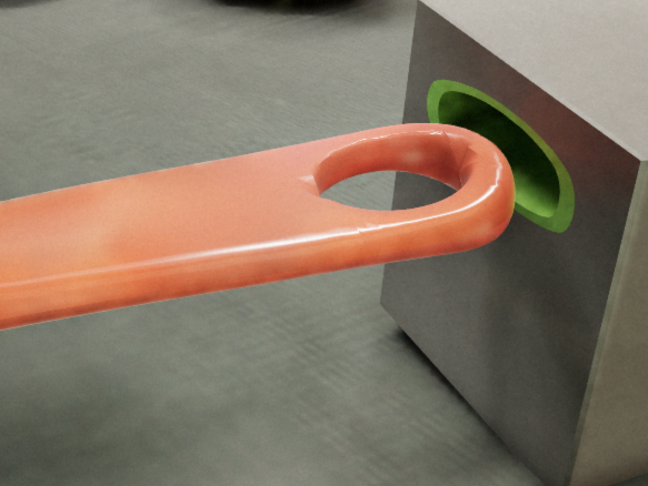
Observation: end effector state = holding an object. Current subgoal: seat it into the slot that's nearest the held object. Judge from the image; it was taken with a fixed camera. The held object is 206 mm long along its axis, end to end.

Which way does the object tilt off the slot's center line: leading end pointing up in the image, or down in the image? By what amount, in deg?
Down, 1°

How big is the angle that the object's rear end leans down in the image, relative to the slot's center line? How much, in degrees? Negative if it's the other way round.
-1

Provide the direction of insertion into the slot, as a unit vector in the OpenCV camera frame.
[0.92, -0.19, 0.34]

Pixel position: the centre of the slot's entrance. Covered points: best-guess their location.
(495, 147)

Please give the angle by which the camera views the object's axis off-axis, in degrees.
58°

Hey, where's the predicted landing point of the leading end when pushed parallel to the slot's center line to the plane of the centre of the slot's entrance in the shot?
(520, 163)

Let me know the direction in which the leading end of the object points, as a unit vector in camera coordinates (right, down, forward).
[0.93, -0.18, 0.32]

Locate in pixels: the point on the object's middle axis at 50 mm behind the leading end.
(104, 248)

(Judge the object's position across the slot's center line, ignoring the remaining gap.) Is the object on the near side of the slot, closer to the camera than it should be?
Yes

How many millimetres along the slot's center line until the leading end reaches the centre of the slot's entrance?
3 mm

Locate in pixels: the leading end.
(497, 168)

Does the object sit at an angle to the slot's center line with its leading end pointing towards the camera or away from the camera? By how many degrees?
Towards, 1°
